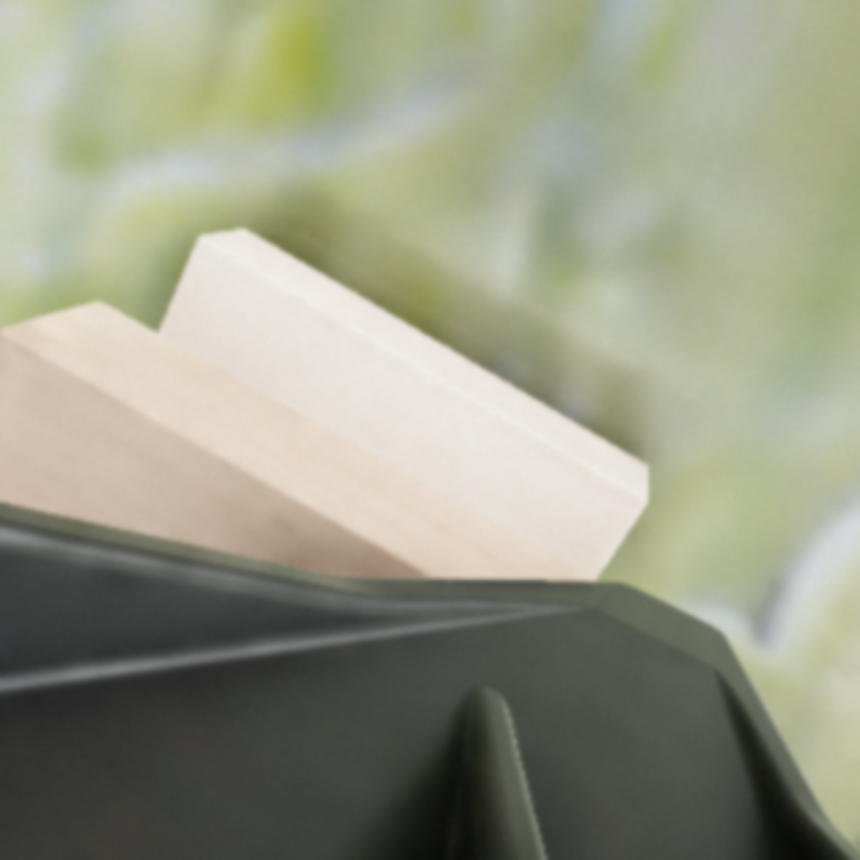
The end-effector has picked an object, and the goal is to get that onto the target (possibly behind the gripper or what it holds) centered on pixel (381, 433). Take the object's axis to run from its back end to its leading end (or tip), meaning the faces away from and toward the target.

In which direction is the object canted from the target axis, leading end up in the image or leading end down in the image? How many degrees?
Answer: up, 1 degree
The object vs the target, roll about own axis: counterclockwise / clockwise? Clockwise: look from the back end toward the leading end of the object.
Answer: counterclockwise
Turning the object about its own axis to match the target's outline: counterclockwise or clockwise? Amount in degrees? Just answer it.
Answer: clockwise, 2 degrees
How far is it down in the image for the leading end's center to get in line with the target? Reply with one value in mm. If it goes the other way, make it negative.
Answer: -3.1
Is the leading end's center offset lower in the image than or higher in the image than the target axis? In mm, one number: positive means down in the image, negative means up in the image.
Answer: 3.1
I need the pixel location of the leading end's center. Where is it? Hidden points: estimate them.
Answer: (361, 563)
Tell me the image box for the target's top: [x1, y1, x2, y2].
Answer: [137, 231, 653, 632]
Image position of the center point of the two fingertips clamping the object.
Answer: (594, 715)
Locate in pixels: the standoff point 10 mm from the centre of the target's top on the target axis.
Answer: (359, 455)
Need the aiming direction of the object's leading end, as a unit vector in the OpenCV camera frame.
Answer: [0.21, -0.25, 0.94]
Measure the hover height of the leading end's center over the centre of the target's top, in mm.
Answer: 34.6 mm
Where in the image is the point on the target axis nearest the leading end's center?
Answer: (284, 529)
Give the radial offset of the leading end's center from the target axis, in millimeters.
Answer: 9.2 mm
